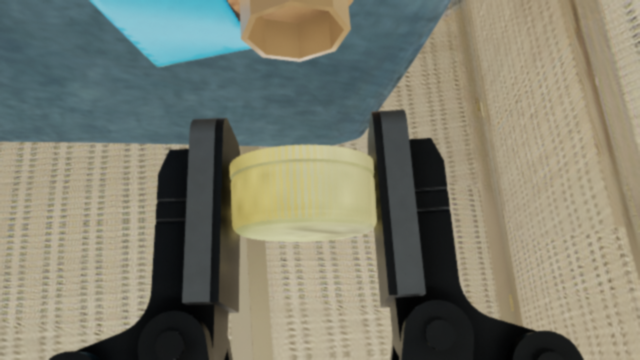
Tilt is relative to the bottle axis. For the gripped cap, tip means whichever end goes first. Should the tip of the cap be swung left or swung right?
It should be swung left.
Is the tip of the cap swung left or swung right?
It's swung right.
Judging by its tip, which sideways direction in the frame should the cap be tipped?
Left
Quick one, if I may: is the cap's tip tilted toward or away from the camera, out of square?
Toward
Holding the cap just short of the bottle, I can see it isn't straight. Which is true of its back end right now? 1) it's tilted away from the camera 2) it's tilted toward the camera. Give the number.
1
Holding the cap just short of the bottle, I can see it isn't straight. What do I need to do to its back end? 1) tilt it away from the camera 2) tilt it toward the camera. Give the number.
2
